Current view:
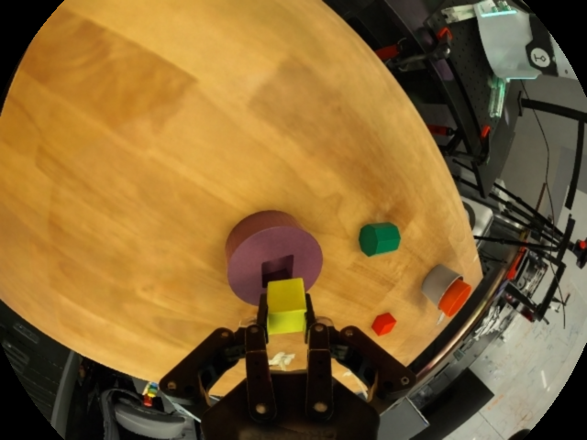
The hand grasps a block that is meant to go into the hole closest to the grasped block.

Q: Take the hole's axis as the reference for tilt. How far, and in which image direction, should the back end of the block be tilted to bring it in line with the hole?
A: 16° to the right
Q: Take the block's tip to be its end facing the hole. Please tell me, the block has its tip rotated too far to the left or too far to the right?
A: Too far to the right.
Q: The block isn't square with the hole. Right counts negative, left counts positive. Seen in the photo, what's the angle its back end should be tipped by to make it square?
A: -16°
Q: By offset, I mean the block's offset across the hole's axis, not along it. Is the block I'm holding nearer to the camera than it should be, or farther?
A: It's farther than it should be.
